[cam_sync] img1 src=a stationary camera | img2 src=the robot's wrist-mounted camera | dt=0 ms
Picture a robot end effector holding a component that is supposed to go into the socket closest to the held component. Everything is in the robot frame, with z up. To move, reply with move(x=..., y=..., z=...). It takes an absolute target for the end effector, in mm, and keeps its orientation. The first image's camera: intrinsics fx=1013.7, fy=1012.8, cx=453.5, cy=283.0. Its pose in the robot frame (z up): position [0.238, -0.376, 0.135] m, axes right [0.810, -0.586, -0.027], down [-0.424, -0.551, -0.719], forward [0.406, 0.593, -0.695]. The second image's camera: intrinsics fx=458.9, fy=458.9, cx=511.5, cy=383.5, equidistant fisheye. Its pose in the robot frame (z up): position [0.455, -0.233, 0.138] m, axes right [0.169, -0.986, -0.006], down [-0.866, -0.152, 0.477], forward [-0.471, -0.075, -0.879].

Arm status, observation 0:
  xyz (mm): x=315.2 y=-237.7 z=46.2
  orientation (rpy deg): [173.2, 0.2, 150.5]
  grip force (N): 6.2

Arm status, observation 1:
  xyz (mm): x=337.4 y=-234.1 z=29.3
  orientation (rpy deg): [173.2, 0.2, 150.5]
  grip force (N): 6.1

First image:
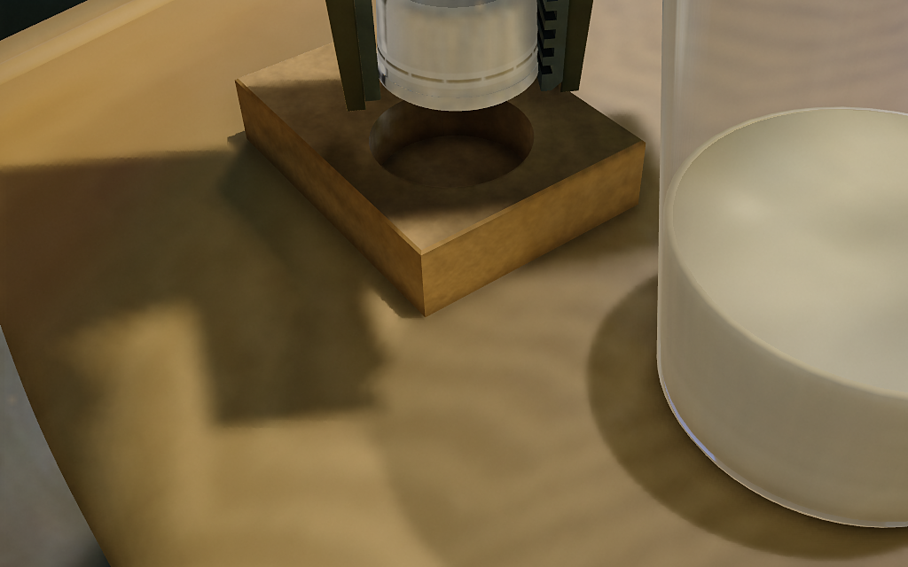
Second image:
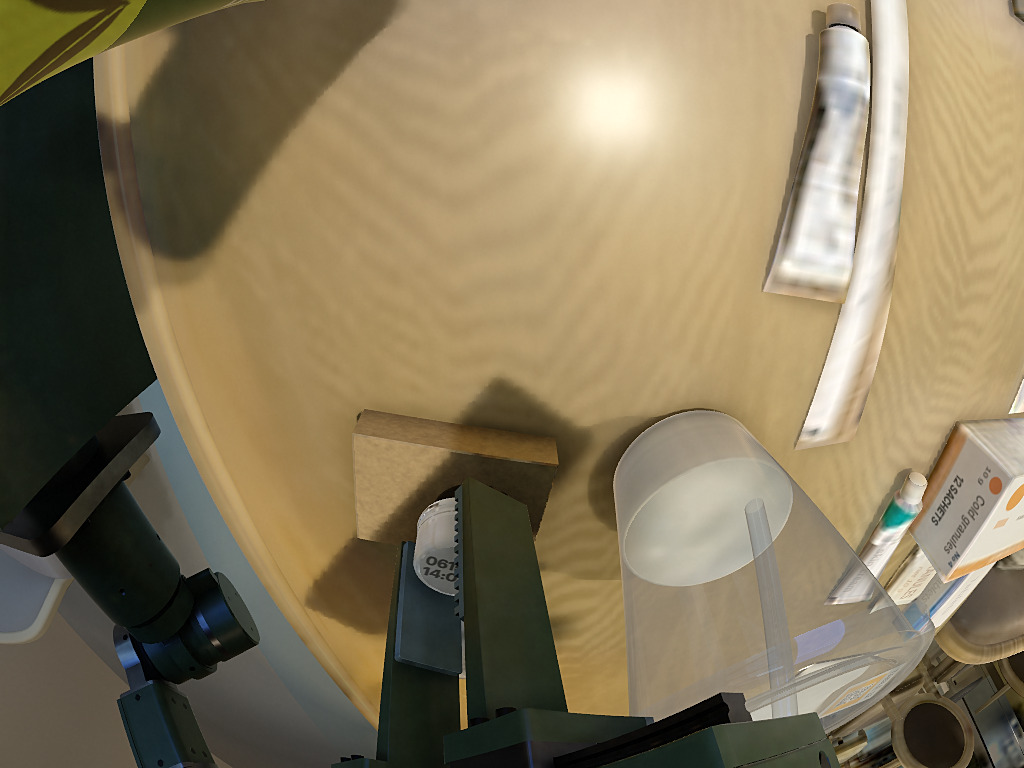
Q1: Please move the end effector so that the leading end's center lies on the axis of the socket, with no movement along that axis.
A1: move(x=332.5, y=-238.0, z=29.3)
